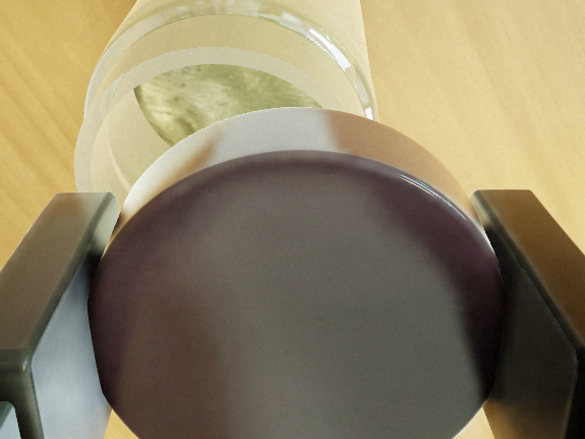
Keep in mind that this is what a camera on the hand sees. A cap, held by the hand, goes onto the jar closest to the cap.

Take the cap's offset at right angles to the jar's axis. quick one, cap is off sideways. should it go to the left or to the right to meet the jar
to the left
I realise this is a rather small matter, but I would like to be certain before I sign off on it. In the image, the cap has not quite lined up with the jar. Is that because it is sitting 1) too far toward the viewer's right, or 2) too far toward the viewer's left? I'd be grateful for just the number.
1
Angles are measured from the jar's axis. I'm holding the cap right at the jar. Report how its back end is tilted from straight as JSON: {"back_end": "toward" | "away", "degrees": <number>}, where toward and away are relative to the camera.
{"back_end": "toward", "degrees": 7}
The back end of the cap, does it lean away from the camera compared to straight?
No
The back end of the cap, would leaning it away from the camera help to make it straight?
Yes
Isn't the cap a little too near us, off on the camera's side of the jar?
No
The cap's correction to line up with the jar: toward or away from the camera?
Toward
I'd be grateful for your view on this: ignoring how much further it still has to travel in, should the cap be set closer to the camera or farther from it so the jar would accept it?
closer
